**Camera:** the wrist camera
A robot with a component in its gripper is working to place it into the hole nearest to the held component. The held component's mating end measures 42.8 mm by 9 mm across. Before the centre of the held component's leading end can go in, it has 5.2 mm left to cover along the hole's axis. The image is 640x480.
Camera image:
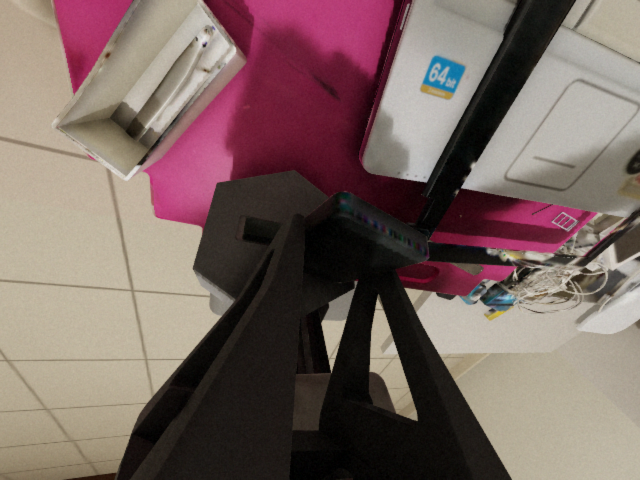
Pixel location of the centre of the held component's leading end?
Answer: x=308, y=265
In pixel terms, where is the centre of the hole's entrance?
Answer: x=288, y=236
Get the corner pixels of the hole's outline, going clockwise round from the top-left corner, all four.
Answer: x=246, y=217, x=327, y=233, x=326, y=254, x=241, y=239
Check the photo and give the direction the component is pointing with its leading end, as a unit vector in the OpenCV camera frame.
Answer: [-0.54, 0.32, 0.78]
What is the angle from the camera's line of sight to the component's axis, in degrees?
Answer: 33
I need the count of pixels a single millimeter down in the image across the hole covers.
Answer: 1.6
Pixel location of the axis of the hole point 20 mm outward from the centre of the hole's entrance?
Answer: x=298, y=220
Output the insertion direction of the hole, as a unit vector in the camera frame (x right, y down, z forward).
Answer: [-0.37, 0.38, 0.85]
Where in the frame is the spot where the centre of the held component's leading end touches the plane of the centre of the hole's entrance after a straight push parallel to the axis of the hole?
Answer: x=305, y=268
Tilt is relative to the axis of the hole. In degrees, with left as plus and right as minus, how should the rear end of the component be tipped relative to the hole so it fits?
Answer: +11°
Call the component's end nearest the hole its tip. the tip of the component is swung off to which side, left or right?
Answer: left
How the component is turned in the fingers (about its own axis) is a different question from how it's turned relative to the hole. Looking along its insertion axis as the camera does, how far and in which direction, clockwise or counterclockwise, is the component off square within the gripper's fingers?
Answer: It's 2° counterclockwise off square in the fingers.
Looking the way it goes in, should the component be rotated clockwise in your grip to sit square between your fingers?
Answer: Yes
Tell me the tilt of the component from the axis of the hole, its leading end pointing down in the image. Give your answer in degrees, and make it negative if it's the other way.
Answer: -1
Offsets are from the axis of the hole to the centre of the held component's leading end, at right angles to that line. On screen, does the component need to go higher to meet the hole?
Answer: Yes
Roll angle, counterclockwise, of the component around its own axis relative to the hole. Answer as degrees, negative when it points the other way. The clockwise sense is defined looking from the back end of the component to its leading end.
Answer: -6
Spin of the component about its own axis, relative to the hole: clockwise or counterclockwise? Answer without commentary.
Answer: Clockwise
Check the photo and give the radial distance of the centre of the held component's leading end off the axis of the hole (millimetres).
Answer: 20
